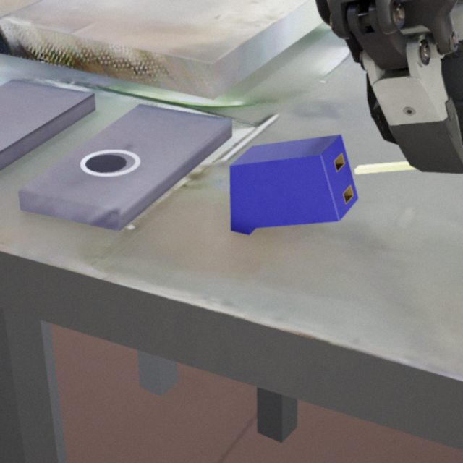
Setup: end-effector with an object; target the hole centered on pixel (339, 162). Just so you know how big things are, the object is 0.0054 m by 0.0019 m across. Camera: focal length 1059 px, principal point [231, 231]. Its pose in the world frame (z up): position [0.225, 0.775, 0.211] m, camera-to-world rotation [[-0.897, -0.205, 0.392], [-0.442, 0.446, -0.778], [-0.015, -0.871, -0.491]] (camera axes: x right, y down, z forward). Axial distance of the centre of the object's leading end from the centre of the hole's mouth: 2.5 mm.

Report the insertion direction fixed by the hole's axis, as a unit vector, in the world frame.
[0.95, 0.00, -0.30]
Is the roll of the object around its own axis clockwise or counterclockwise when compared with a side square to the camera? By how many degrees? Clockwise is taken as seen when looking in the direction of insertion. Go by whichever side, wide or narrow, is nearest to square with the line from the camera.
Hard to tell from this view: probably between 8.0 degrees counterclockwise and 42.0 degrees counterclockwise. I'd look again from closer, or from another side.
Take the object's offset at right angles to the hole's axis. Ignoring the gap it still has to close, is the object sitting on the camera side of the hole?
No
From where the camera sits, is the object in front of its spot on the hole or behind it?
behind
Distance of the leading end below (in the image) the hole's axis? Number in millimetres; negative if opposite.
3.6
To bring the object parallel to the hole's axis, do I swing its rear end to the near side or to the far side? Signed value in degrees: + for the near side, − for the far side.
0.7
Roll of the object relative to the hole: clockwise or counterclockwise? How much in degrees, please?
Unclear from this view: probably between 32.0 degrees clockwise and 3.0 degrees counterclockwise. I'd look again from closer, or from another side.
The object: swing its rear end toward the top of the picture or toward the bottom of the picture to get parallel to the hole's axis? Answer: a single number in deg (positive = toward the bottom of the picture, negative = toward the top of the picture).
-1.3
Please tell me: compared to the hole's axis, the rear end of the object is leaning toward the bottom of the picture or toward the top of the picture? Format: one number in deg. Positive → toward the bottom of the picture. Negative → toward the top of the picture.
1.3
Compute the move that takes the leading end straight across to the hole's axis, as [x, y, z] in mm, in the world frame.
[2.1, 8.3, 6.7]
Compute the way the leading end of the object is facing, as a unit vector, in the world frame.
[0.96, 0.00, -0.28]
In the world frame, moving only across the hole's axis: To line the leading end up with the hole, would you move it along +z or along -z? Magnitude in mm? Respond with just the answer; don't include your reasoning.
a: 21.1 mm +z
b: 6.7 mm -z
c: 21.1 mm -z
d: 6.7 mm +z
d
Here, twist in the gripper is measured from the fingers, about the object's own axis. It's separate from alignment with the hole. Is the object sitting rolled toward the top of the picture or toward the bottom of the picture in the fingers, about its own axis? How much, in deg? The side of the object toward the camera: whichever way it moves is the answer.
Hard to tell from this view: somewhere between 31.0 degrees up and 4.0 degrees down. A closer look or another angle would help.
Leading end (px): [357, 169]
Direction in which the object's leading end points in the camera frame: [-0.86, 0.05, 0.51]
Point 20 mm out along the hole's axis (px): [387, 156]
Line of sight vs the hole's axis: 64.7 degrees
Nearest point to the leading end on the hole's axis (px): [345, 161]
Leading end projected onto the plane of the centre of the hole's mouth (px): [351, 170]
